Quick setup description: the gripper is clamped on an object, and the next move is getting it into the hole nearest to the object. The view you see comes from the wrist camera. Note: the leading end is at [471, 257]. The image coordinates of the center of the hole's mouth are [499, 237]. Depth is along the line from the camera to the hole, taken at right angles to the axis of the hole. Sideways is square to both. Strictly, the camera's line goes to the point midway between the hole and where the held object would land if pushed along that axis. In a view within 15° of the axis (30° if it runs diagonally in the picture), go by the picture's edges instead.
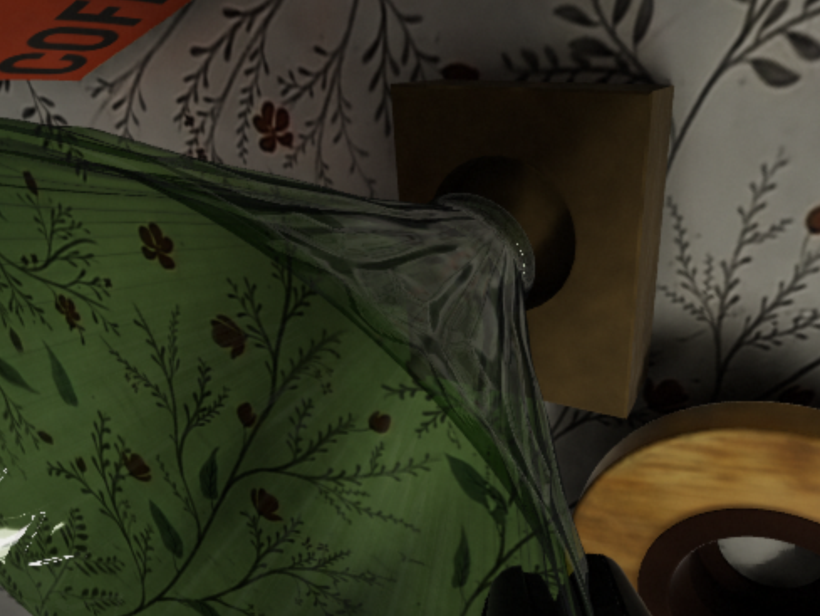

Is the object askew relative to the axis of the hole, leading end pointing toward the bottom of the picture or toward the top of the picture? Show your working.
Leading end at [471, 257]
50 mm back along its center line: [338, 393]
If it were straight, that would be at [318, 354]
The difference has a component of 43.8 px toward the bottom of the picture
At about 6.69 px/mm, that's 43.8 / 6.69 = 6.5 mm
Its tail end leans asin(6.5 / 50) = 7° that way, so its leading end points toward the top of the picture
=> up
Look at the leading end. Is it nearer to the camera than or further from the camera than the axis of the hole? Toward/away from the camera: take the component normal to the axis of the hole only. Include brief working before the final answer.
Leading end at [471, 257], hole at [499, 237]
Gap along the axis ≈ 7.4 mm
Pushed straight in, it lands at [486, 247]
Its miss has a component of 16.6 px further from the camera
Scale that way ≈ 3.83 px/mm
Offset = 16.6 / 3.83 = 4.3 mm
=> further
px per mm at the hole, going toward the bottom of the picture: 4.5
